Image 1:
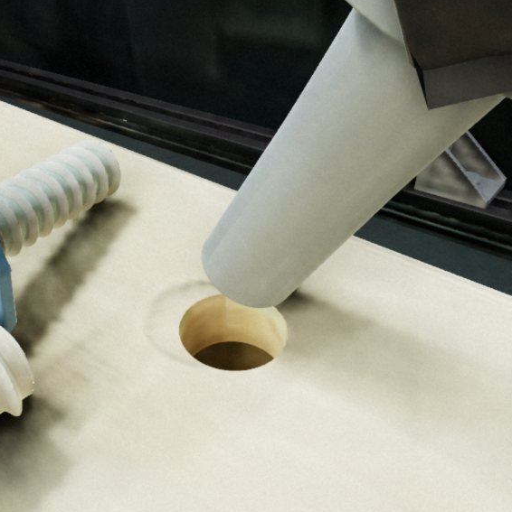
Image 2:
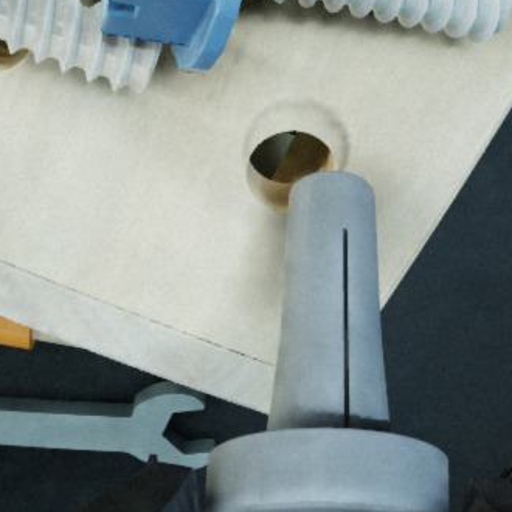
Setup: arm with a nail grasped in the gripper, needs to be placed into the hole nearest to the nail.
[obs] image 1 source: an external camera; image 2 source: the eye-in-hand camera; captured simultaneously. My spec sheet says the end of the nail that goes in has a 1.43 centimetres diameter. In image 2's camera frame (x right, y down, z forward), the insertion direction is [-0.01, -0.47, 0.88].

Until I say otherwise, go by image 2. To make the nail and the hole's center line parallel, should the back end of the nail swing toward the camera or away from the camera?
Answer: toward
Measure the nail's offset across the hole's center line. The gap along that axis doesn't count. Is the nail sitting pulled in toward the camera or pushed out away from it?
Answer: Pushed out away from the camera, 1.9 mm.
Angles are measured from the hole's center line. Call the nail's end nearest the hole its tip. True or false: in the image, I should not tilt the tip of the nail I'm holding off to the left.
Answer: False
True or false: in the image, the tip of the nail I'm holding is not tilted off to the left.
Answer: True
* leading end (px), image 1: [245, 267]
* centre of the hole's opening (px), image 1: [231, 329]
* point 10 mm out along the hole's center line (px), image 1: [230, 280]
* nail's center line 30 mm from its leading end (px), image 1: [371, 116]
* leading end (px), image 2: [331, 195]
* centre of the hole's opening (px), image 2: [291, 172]
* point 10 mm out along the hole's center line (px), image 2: [295, 200]
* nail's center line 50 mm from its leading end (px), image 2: [326, 499]
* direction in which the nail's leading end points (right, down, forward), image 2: [0.06, -0.82, 0.57]
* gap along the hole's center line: 0.70 cm
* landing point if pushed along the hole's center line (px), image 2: [327, 176]
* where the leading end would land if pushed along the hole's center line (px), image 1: [245, 301]
